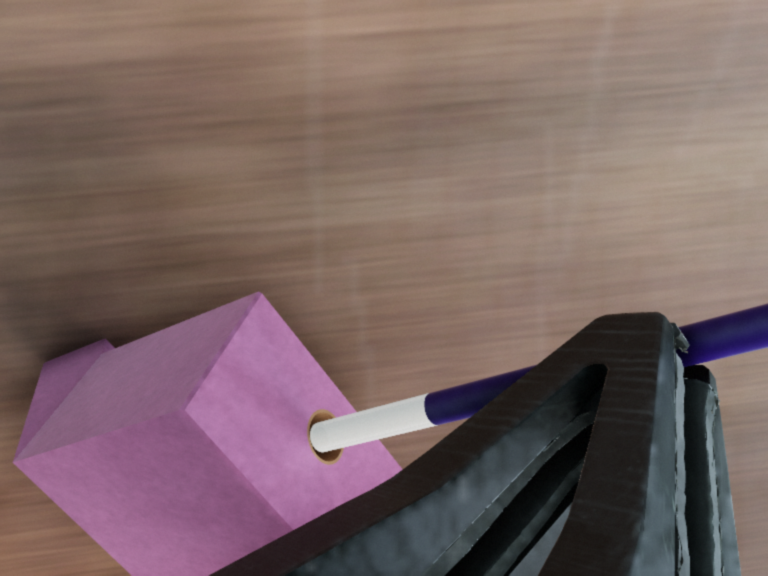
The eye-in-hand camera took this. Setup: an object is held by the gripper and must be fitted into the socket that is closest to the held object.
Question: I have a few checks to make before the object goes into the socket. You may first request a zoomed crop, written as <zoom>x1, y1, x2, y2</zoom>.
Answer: <zoom>280, 350, 470, 540</zoom>
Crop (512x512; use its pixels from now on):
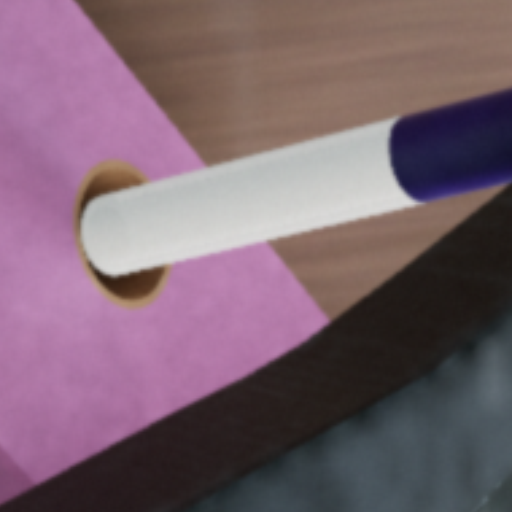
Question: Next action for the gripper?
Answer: Swing the object's back end 3 degrees farther from the camera, pivoting on its leading end. Shift the object 3 mm farther from the camera. Then slide it straight in.
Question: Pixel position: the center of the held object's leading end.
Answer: [109, 235]
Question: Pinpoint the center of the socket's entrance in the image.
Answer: [124, 233]
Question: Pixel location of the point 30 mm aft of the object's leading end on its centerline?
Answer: [469, 145]
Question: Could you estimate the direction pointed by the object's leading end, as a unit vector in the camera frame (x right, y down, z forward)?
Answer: [-0.76, 0.28, 0.59]
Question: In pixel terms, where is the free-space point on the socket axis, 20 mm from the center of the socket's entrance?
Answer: [360, 173]
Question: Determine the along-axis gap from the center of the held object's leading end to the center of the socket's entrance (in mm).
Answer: 1 mm
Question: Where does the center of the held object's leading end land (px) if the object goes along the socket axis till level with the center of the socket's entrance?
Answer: [99, 237]
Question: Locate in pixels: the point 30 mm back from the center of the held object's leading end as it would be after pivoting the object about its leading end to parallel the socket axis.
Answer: [482, 140]
